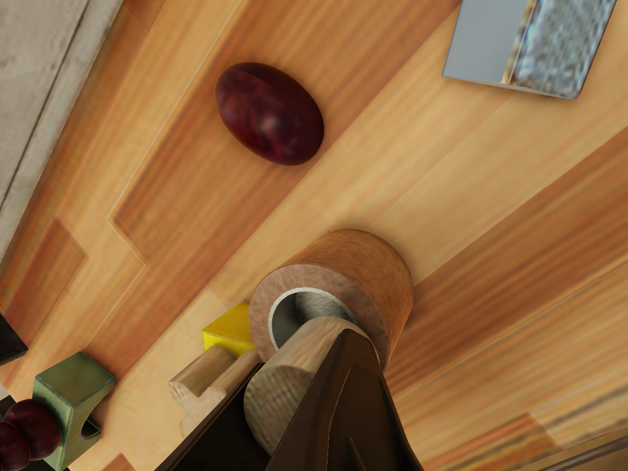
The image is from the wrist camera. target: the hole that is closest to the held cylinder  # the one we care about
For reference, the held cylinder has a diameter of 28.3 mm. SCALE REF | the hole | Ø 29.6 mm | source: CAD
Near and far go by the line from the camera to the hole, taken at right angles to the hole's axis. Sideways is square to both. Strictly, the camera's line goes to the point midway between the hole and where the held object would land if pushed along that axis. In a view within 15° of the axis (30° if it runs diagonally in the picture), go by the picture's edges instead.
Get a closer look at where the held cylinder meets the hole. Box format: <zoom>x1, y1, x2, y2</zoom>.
<zoom>210, 200, 470, 460</zoom>
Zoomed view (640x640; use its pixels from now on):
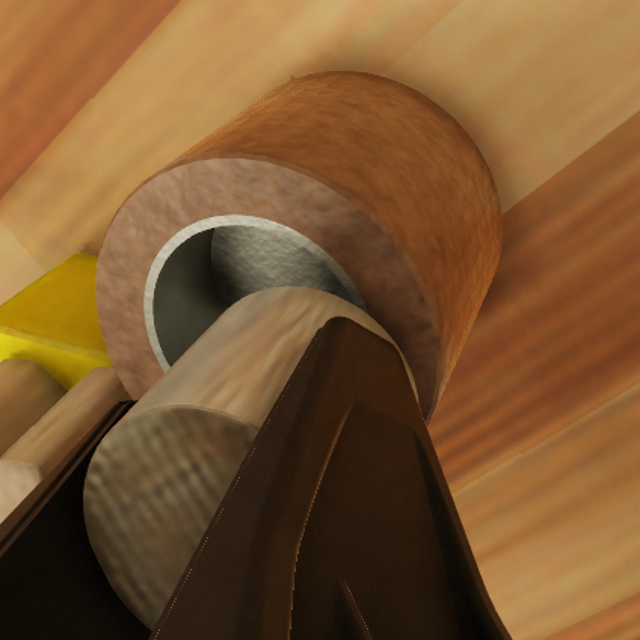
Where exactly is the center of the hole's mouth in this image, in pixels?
x=254, y=333
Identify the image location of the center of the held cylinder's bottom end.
x=307, y=392
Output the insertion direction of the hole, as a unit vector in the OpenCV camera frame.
[0.39, -0.27, 0.88]
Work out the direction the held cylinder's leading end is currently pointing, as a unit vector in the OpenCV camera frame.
[0.36, -0.20, 0.91]
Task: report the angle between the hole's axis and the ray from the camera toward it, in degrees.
38 deg
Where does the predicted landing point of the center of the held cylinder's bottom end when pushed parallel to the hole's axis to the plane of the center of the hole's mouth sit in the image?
x=315, y=379
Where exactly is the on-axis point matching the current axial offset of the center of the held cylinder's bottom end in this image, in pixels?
x=244, y=345
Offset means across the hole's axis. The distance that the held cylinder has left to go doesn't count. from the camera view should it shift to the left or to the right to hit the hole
to the left
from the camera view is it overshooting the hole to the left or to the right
to the right
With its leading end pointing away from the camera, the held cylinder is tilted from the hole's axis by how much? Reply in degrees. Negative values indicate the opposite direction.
4
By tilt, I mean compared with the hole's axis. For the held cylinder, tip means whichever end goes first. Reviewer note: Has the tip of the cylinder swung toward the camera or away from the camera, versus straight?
The tip has swung 4° away from the camera.
